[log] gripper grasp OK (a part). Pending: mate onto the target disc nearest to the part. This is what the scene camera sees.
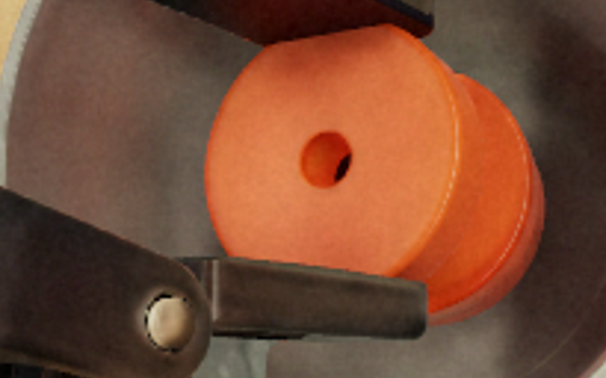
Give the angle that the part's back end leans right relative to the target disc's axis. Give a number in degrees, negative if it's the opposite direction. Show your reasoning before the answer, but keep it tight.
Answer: Leading end at (355, 174)
10 mm back along its center line: (321, 157)
If it were straight, that would be at (333, 155)
The difference has a component of 11.7 px left
At about 7.42 px/mm, that's 11.7 / 7.42 = 1.6 mm
Its back end leans asin(1.6 / 10) = 9° that way, so its leading end points right
=> -9
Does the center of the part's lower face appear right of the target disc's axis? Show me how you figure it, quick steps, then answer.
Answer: Leading end at (355, 174), target disc at (401, 188)
Gap along the axis ≈ 9.2 mm
Pushed straight on, it lands at (374, 189)
Its miss has a component of 27.0 px left
Scale that way ≈ 6.63 px/mm
Offset = 27.0 / 6.63 = 4.1 mm
=> No
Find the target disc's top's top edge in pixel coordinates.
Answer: (399, 63)
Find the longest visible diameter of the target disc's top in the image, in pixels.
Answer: 261 px
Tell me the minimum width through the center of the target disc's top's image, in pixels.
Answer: 242 px
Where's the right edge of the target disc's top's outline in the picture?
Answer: (533, 177)
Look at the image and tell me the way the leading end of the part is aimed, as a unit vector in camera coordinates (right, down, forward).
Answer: [0.48, 0.08, 0.88]
